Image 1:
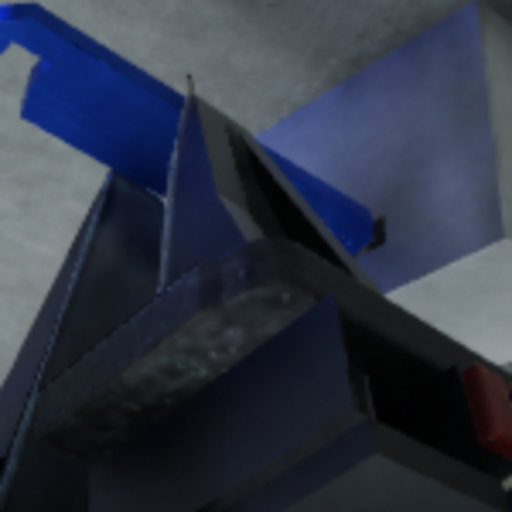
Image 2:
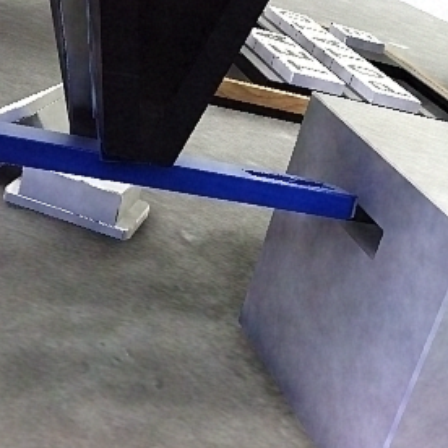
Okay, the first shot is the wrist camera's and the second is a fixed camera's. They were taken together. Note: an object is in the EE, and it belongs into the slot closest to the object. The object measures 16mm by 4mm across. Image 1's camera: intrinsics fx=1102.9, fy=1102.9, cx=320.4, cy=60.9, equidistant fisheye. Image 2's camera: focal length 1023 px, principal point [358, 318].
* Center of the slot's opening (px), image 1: [347, 247]
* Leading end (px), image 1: [349, 249]
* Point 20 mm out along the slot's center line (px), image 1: [265, 202]
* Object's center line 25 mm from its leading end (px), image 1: [243, 189]
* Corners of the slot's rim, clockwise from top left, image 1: [311, 252], [384, 215], [385, 243], [311, 279]
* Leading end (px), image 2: [343, 201]
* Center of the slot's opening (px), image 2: [357, 223]
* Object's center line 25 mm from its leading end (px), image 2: [209, 177]
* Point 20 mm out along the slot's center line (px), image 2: [253, 206]
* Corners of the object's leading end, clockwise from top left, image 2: [330, 183], [362, 197], [357, 220], [325, 204]
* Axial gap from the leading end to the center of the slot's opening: 2.6 mm
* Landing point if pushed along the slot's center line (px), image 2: [356, 203]
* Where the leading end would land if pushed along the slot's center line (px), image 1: [359, 254]
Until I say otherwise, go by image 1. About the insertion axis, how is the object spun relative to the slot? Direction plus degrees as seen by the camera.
CCW 12°
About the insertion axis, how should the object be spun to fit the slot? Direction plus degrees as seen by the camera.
CW 12°
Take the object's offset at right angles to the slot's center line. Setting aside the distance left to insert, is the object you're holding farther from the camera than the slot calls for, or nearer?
Nearer
